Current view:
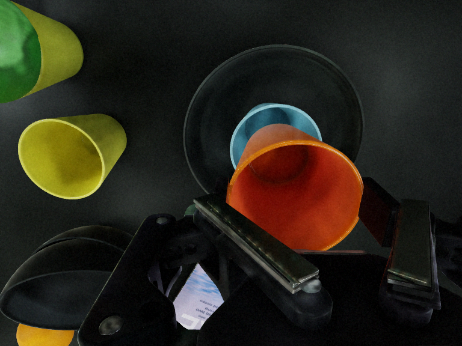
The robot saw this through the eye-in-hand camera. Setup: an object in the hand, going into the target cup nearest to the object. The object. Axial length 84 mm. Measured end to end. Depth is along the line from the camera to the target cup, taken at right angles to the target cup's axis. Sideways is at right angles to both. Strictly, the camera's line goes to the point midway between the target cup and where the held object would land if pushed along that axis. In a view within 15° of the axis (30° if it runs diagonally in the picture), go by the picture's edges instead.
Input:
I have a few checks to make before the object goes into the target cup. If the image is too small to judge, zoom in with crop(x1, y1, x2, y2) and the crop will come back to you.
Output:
crop(200, 30, 380, 210)
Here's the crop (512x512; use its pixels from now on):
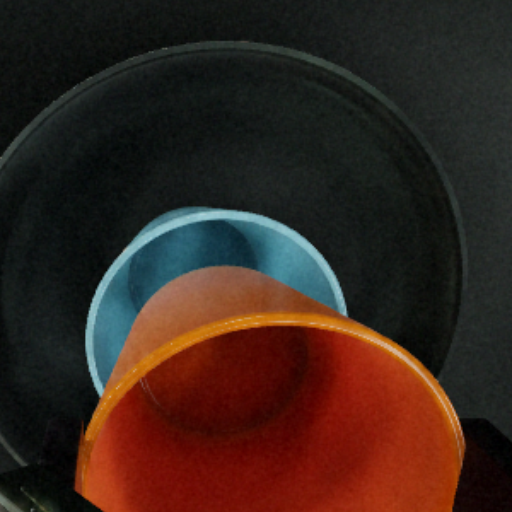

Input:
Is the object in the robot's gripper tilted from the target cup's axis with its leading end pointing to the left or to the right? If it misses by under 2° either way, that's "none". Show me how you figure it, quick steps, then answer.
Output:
Leading end at (218, 354)
50 mm back along its center line: (243, 426)
If it were straight, that would be at (243, 423)
The difference has a component of 1.1 px to the left
At about 4.24 px/mm, that's 1.1 / 4.24 = 0.3 mm
Its back end leans asin(0.3 / 50) = 0° that way
=> none

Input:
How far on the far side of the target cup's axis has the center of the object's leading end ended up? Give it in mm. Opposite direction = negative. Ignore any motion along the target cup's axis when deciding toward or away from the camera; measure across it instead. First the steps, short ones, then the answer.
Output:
Leading end at (218, 354), target cup at (215, 343)
Gap along the axis ≈ 1.4 mm
Pushed straight in, it lands at (218, 352)
Its miss has a component of 9.0 px further from the camera
Scale that way ≈ 3.13 px/mm
Offset = 9.0 / 3.13 = 2.9 mm
=> 2.9

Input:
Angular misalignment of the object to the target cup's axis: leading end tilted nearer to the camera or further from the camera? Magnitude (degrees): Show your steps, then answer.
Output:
If it were straight, the object would be seen about 21° from end-on
It's seen about 22° from end-on
Its back end leans 22 - 21 = 1° further from the camera, so its leading end points nearer to the camera
=> Nearer, 1°

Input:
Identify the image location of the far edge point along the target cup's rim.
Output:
(252, 447)

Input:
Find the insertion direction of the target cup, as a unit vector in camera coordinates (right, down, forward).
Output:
[0.04, -0.39, 0.92]

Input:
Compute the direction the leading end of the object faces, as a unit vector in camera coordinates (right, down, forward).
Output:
[0.04, -0.41, 0.91]

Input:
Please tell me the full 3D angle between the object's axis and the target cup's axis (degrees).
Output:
1°
